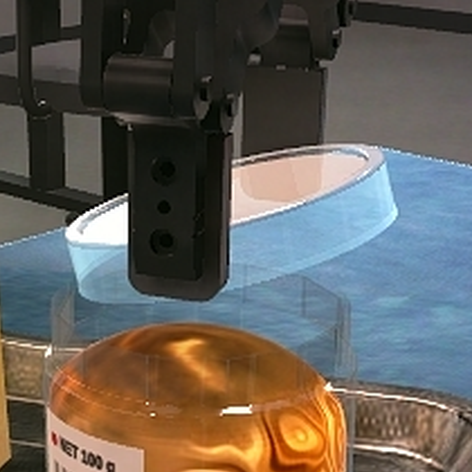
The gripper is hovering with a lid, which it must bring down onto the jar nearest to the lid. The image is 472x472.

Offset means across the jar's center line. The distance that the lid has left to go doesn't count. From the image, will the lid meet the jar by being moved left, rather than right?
Yes
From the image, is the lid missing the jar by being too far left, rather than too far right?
No
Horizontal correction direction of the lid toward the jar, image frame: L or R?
L
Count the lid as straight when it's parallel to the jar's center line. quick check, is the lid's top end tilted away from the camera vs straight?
yes
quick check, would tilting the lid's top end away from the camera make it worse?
yes
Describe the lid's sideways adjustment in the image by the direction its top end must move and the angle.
Right, 14.5°
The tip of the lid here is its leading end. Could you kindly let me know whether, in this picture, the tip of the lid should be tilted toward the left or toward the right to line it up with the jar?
The tip should be tilted toward the left.
